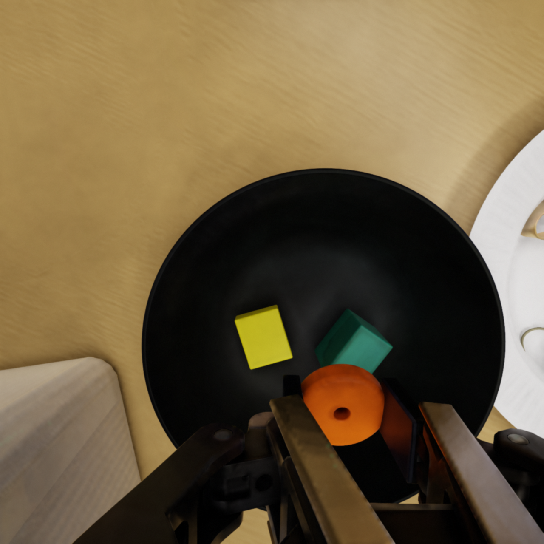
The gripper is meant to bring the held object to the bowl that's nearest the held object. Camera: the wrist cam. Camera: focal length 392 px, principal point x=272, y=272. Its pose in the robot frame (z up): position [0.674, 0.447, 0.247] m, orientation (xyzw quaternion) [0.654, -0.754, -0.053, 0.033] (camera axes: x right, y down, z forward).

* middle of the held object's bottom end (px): x=338, y=397
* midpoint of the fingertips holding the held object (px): x=338, y=399
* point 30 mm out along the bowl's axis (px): x=330, y=380
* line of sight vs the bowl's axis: 20 degrees
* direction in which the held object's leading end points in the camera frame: [0.01, -0.40, 0.92]
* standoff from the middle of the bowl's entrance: 20.7 mm

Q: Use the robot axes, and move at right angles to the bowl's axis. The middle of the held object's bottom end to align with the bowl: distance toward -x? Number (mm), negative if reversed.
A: -11.9

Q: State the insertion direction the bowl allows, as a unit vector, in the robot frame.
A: [0.00, 0.00, -1.00]

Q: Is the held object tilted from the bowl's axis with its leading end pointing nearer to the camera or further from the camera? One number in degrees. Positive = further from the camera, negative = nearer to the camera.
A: -16

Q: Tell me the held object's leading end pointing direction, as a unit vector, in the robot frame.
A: [0.28, -0.03, -0.96]

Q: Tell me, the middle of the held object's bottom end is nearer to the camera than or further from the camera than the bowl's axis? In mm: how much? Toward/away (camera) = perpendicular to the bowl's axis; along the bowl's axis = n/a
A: 12.3 mm further

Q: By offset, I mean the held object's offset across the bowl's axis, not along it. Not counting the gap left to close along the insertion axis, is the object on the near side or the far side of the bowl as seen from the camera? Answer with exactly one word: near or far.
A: far
